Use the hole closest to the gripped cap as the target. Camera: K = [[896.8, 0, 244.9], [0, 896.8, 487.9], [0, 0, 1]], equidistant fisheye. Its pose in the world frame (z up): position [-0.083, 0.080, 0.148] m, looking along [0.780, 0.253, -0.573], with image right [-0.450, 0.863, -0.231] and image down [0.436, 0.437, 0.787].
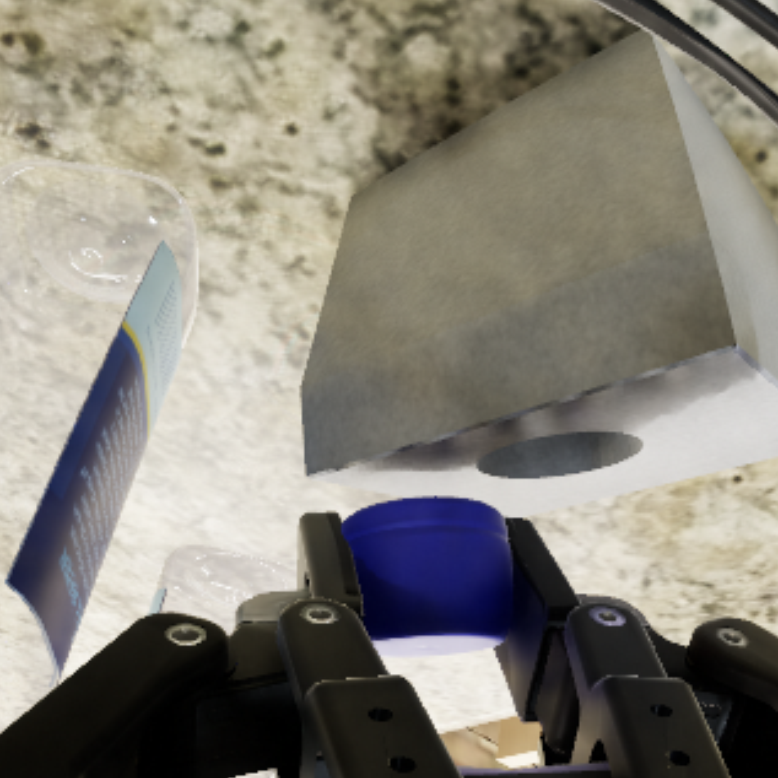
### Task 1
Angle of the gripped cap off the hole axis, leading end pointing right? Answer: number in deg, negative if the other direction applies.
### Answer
1
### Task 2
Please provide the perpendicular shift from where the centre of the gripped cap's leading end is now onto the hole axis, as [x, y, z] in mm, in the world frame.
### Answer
[-14.3, 22.5, -6.7]
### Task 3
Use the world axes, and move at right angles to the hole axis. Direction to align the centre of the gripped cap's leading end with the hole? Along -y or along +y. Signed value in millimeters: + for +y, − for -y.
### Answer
22
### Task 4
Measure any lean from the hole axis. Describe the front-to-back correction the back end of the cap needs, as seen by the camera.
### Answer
Leaning away from the camera
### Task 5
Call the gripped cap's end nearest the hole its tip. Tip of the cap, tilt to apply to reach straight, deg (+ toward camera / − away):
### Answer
5°
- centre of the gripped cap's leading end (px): (421, 518)
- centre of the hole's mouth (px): (560, 457)
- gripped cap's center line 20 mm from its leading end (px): (427, 628)
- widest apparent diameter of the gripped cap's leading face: 164 px
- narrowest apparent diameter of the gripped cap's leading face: 46 px
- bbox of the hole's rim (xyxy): [476, 431, 643, 478]
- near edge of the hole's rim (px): (564, 433)
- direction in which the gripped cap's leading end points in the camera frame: [-0.01, -0.95, 0.32]
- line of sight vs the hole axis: 76°
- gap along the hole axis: 10 mm
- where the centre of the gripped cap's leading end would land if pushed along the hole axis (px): (416, 465)
